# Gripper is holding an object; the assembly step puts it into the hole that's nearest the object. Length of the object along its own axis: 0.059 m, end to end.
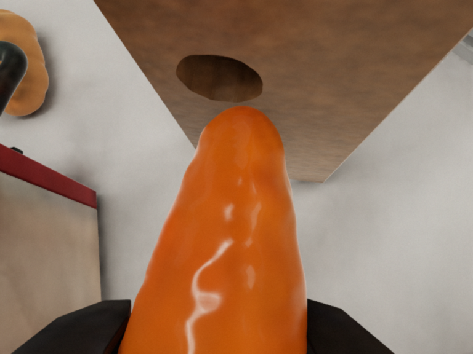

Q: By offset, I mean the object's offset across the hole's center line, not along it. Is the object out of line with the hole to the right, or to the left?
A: right
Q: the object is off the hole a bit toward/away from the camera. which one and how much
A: toward, 6 mm
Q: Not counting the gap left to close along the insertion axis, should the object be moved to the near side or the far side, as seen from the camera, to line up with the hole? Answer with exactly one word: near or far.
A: far
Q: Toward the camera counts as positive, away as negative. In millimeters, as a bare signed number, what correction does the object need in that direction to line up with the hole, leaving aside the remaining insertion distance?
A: -6
